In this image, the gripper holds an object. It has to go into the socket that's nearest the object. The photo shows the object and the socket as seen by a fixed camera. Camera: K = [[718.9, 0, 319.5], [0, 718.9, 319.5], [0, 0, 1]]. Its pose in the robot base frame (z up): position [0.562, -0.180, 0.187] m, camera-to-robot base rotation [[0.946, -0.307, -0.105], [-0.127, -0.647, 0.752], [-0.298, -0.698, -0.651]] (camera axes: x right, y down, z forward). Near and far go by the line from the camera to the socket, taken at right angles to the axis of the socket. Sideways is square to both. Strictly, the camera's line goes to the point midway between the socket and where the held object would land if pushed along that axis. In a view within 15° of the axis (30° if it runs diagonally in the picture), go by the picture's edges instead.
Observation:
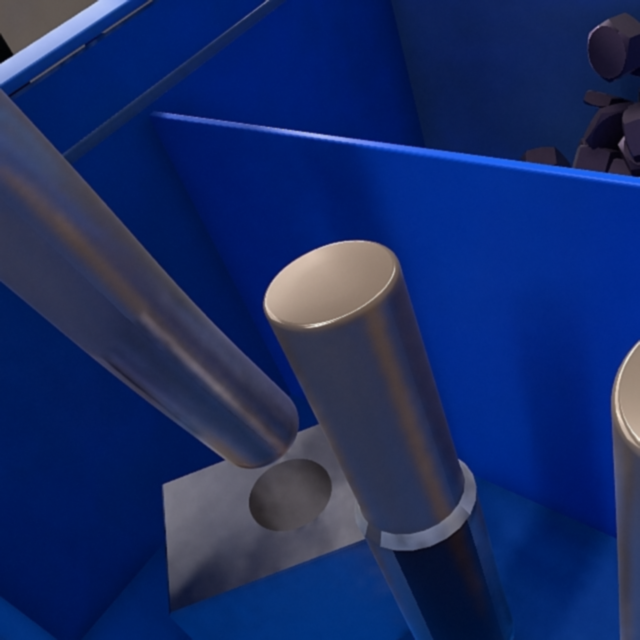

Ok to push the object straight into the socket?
Not yet. Swing the object's top 11° right and 4° to the far side, pivoting on its leading end. Move the object 1.7 mm left and 1.7 mm to the far side. Then push it straight in.

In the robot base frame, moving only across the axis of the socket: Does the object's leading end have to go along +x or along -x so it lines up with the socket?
-x

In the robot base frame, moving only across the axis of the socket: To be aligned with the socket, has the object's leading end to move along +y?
yes

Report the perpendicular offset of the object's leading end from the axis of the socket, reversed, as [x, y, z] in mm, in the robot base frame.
[-2.2, 1.1, 0.0]

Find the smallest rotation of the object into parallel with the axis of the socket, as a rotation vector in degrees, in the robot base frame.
[-7, 9, 0]
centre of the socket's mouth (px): (289, 493)
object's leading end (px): (262, 433)
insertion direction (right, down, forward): [0.30, 0.70, 0.65]
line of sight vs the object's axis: 41°
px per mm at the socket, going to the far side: 3.4
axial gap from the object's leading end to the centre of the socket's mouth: 24.0 mm
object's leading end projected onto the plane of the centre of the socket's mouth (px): (299, 494)
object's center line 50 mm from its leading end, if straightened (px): (156, 251)
